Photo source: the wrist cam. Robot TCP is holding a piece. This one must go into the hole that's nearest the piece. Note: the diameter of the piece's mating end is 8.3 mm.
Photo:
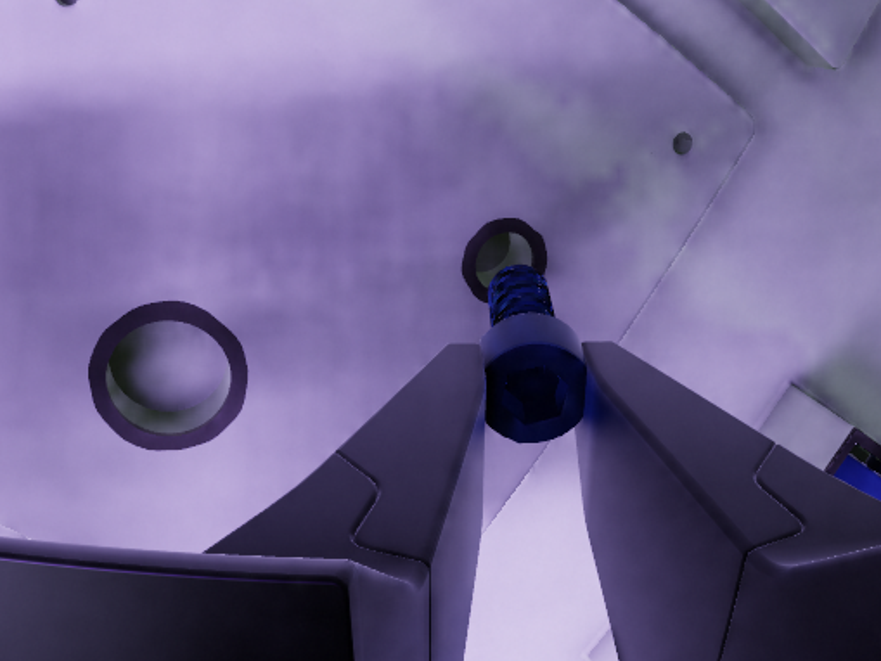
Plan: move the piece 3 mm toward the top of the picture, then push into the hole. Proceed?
Not yet. Swing the piece's tail end 17° to the right and 5° toward the top of the picture, pivoting on its leading end. Then make that move, and slide it straight in.
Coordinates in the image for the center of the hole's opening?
(505, 262)
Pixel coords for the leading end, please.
(517, 290)
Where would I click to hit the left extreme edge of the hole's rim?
(475, 265)
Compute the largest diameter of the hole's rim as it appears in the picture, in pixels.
63 px
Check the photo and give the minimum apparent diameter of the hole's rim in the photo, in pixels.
55 px
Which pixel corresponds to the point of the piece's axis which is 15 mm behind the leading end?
(526, 340)
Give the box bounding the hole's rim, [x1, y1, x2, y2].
[475, 232, 534, 292]
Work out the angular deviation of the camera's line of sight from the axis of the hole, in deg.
27°
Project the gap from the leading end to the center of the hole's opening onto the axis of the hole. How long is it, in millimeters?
4 mm
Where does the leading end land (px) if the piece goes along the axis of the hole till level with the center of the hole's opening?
(506, 281)
